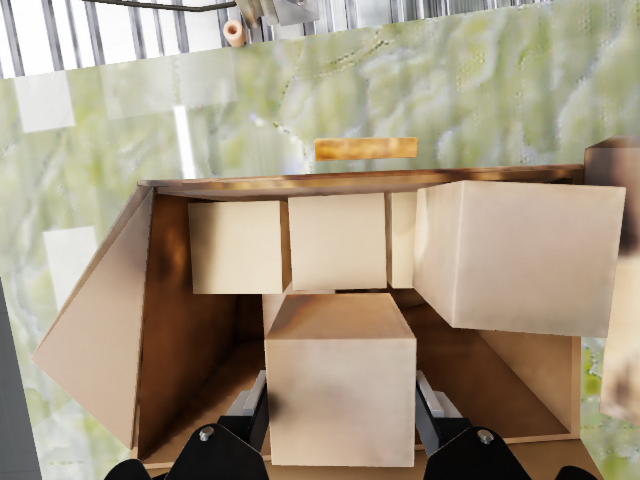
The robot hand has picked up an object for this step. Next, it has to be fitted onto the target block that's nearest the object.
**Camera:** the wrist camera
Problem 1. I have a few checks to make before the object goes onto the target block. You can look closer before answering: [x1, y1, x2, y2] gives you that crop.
[160, 210, 420, 470]
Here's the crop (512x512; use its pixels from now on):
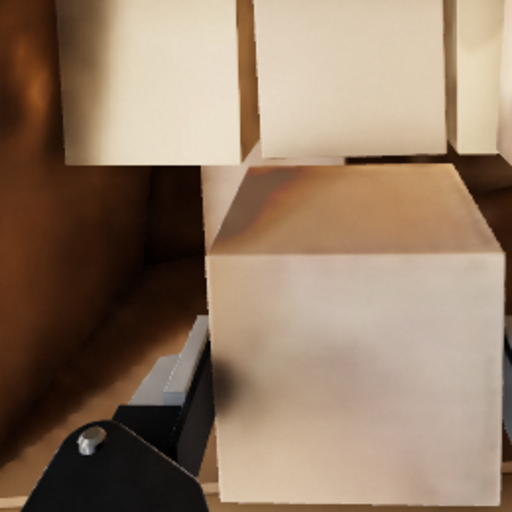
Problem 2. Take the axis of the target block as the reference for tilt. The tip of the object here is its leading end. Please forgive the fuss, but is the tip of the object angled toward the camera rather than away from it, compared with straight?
Yes
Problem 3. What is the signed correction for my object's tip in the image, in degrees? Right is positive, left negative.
1.8°
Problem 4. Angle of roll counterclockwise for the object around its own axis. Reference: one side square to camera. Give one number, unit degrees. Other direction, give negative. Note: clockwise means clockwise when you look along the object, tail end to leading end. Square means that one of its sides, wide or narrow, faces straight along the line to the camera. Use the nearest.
-0.9
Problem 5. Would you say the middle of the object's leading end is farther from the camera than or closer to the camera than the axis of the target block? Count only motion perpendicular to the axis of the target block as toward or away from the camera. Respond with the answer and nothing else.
Closer
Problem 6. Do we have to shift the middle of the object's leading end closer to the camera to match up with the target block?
No
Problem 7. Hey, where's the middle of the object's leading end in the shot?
(351, 255)
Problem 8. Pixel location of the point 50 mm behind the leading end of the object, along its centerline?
(355, 368)
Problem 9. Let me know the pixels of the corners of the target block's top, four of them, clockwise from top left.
(198, 136), (345, 133), (349, 269), (205, 270)
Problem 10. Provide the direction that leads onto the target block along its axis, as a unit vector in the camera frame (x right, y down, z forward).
[0.06, -0.09, 0.99]
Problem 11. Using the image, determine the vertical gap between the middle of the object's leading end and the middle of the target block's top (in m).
0.0504 m
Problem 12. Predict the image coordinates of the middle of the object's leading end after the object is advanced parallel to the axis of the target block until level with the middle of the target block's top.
(351, 200)
